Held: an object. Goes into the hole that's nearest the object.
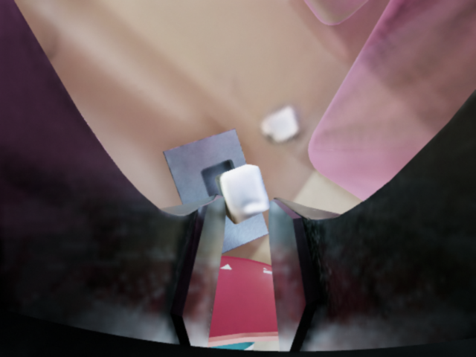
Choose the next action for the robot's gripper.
Move the object 0.003 m left and 0.002 m up in the image. Then slide it straight in.
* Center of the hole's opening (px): x=222, y=182
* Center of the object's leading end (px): x=238, y=190
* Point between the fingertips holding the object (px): x=246, y=194
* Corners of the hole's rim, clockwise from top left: x=199, y=169, x=231, y=158, x=243, y=194, x=212, y=206
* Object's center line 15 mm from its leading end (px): x=246, y=195
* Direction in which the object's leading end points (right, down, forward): [-0.25, -0.08, 0.97]
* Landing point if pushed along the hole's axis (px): x=227, y=185
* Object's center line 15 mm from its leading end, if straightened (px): x=246, y=194
